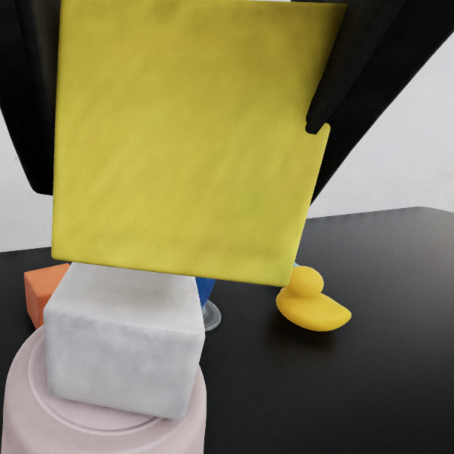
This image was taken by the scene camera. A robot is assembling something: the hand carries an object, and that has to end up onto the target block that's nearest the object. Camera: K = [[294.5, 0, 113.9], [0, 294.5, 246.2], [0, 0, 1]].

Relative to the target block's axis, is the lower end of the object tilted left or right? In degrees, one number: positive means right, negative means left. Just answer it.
-1
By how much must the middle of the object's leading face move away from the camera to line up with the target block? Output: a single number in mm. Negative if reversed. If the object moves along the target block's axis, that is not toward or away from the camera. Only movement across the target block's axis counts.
8
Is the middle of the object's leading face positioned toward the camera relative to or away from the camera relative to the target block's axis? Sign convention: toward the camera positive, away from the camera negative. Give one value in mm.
8
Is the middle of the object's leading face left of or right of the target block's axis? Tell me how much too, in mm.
6 mm right
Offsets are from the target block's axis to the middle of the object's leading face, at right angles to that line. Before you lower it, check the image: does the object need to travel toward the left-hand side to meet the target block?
Yes
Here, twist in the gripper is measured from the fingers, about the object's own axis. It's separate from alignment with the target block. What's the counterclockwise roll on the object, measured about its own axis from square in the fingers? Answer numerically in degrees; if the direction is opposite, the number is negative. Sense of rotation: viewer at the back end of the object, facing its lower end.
1
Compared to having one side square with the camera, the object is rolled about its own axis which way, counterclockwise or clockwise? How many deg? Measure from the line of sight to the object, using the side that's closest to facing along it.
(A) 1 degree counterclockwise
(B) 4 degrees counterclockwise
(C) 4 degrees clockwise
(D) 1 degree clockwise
B
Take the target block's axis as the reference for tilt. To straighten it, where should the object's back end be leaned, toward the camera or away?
It should be leaned toward the camera.
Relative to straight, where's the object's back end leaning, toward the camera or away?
It's leaning away from the camera.
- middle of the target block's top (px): [130, 277]
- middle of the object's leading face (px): [161, 247]
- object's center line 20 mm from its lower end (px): [176, 140]
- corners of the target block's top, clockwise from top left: [81, 243], [193, 256], [206, 331], [41, 307]
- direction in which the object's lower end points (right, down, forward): [-0.10, 0.96, 0.25]
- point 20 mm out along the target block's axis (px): [137, 198]
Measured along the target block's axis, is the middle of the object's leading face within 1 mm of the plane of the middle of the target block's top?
no
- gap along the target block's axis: 13 mm
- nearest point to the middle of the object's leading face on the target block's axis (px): [134, 228]
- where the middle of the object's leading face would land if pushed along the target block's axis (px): [154, 300]
